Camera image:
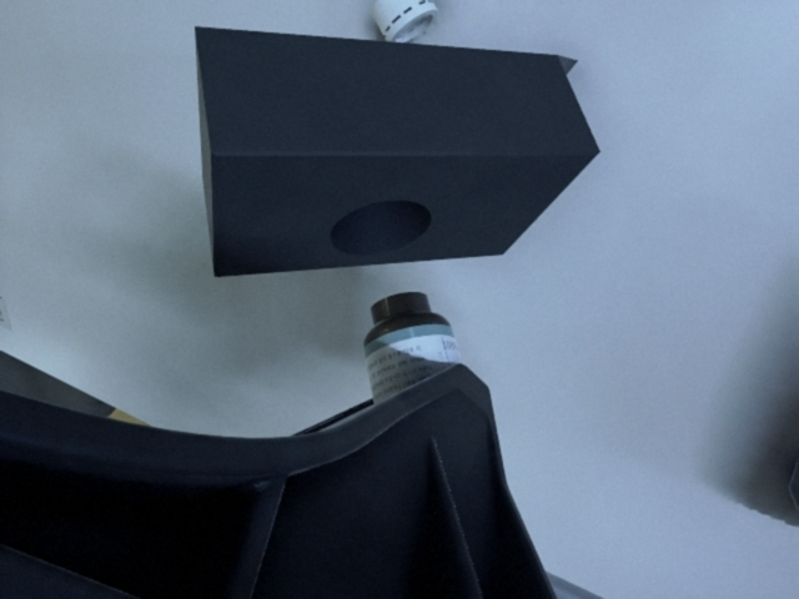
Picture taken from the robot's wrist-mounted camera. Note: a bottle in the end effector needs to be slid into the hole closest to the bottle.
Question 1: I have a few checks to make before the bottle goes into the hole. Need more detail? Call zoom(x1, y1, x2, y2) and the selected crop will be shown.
zoom(290, 140, 550, 400)
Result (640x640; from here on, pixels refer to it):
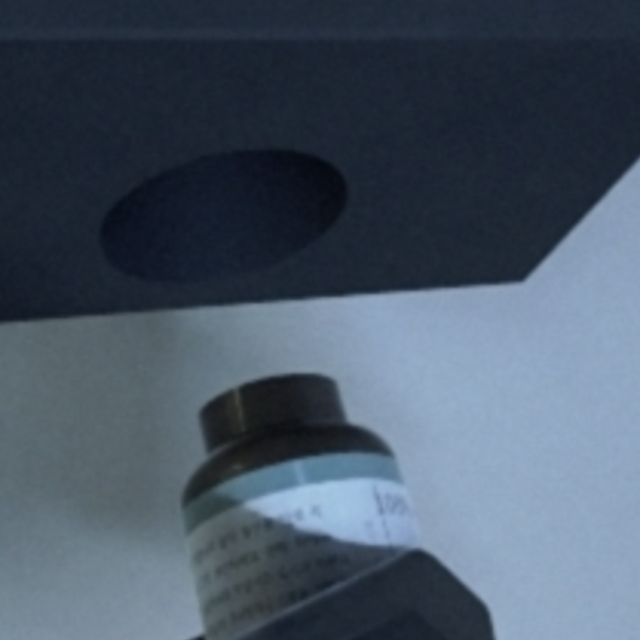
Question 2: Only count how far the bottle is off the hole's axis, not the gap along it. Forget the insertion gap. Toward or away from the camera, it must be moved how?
Toward the camera
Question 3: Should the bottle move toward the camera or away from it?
toward
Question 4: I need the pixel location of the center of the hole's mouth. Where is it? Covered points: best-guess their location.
(224, 221)
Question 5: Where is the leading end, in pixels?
(268, 404)
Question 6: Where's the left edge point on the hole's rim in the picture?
(100, 252)
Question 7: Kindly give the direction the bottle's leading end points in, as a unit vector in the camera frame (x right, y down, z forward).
[-0.22, -0.91, 0.36]
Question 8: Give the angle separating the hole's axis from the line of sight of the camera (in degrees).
61.7
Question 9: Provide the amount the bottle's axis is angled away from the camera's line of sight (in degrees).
69.3
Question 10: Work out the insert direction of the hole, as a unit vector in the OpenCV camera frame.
[-0.23, -0.91, 0.35]
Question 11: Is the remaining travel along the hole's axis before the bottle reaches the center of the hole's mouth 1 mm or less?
No
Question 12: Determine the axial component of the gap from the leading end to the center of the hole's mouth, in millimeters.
22.3
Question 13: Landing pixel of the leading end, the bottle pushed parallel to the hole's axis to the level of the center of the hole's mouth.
(224, 229)
